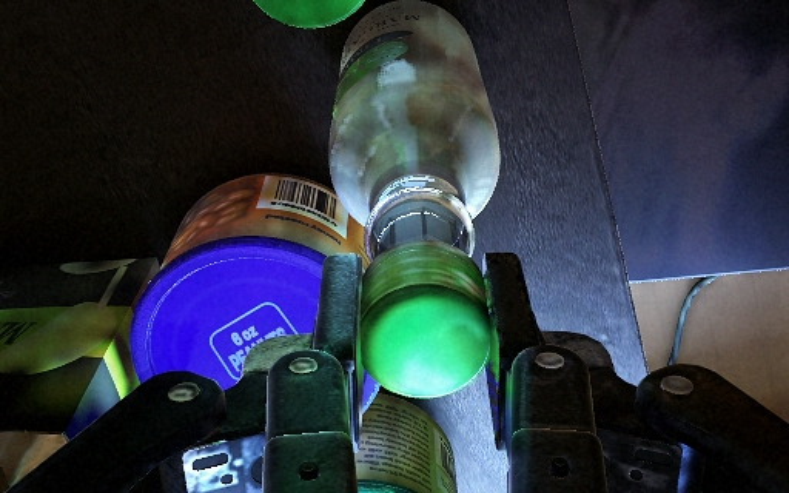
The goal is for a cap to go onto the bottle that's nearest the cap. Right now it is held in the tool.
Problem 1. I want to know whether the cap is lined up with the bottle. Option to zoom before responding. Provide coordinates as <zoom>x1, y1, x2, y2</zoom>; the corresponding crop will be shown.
<zoom>300, 140, 540, 380</zoom>
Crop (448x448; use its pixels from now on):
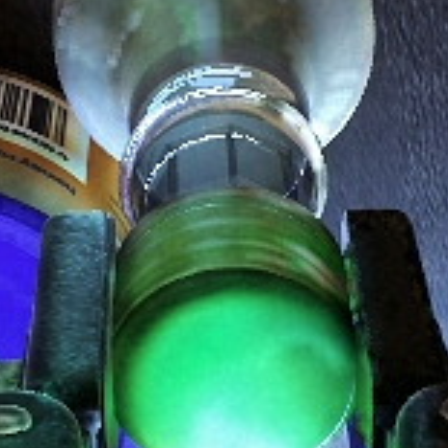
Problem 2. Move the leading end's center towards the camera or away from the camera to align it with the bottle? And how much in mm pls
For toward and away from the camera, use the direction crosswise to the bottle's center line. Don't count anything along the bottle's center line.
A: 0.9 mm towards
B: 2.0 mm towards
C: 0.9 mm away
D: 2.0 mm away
D
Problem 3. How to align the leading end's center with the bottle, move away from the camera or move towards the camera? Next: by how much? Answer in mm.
away, 2.0 mm
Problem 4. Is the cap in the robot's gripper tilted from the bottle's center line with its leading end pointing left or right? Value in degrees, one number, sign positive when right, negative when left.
1
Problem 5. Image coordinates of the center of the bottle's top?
[228, 255]
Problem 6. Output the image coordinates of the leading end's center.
[228, 289]
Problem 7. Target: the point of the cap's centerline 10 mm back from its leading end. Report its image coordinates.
[231, 338]
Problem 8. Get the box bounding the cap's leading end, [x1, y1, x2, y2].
[108, 183, 348, 389]
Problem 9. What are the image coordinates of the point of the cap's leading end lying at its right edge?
[349, 282]
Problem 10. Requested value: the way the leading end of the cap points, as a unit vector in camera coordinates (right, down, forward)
[0.00, -0.46, 0.89]
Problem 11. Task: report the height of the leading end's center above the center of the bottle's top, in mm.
11.1 mm
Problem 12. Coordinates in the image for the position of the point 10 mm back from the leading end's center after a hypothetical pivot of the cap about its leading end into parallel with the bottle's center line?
[232, 338]
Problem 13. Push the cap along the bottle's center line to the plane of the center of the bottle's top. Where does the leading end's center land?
[225, 240]
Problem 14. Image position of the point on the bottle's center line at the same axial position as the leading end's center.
[231, 305]
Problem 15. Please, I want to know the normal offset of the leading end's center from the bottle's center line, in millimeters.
2.0 mm
